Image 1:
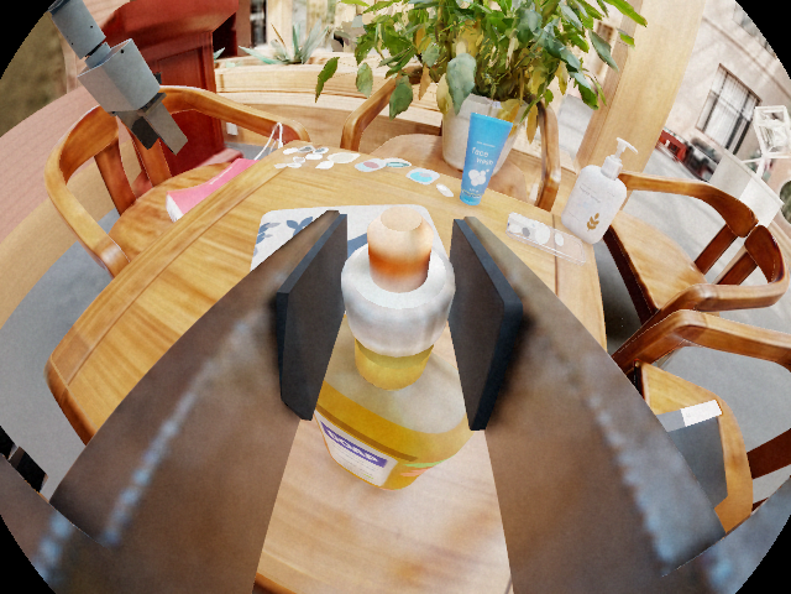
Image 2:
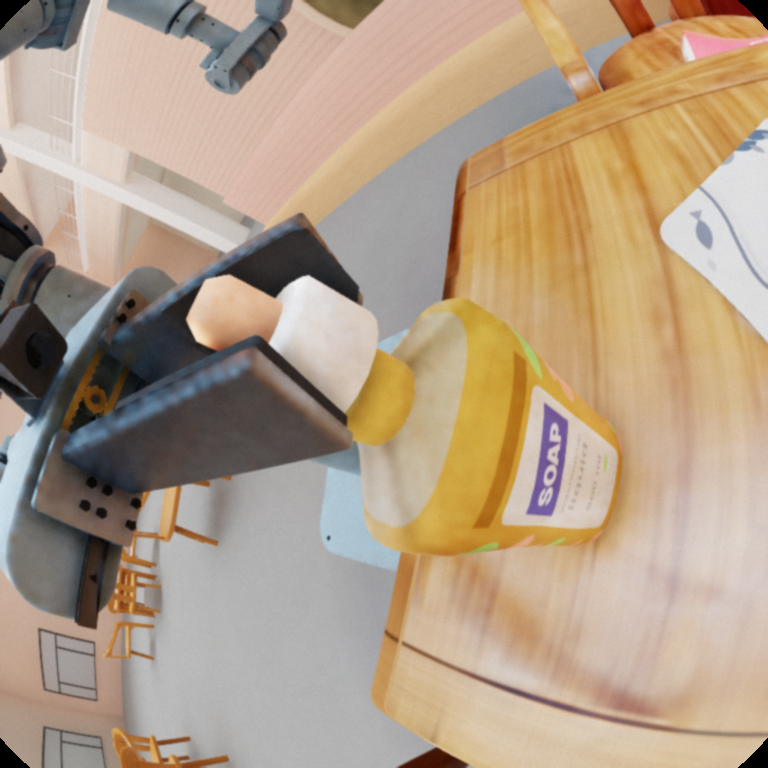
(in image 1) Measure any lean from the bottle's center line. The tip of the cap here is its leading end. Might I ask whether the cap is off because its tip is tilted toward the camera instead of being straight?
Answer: No

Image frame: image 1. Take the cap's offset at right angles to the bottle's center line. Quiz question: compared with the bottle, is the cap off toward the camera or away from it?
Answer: Away from it

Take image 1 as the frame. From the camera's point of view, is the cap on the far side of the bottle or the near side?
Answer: The far side

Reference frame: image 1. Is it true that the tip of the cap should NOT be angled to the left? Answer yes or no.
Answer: no

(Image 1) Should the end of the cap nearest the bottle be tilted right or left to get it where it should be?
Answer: left

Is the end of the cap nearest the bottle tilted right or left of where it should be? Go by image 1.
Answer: right
